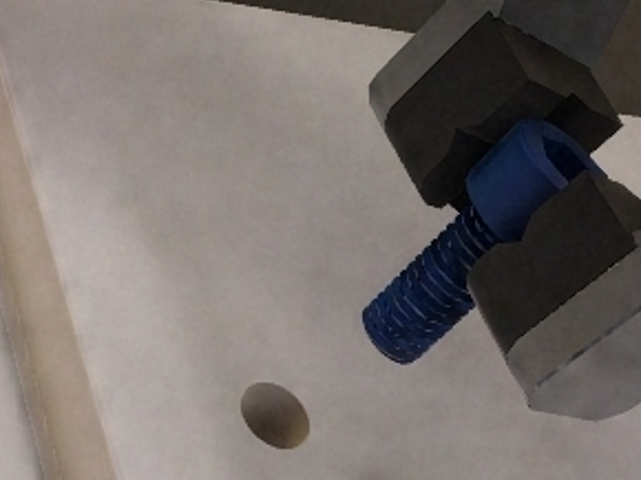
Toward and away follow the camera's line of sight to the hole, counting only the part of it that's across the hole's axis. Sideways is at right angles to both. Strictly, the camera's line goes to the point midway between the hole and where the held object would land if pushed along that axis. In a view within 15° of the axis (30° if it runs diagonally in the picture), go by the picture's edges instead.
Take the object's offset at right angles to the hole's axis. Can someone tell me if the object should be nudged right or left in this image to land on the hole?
It should be nudged left.
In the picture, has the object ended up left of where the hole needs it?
No
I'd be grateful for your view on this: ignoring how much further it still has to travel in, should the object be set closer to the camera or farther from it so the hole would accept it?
closer
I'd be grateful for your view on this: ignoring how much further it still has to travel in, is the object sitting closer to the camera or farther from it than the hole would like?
farther
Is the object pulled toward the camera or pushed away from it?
pushed
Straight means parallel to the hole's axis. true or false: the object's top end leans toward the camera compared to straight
false
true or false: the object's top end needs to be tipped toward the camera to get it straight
true
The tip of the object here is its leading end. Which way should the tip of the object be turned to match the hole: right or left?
Right
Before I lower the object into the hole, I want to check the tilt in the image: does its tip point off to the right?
No
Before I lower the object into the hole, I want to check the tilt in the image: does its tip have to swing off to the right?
Yes
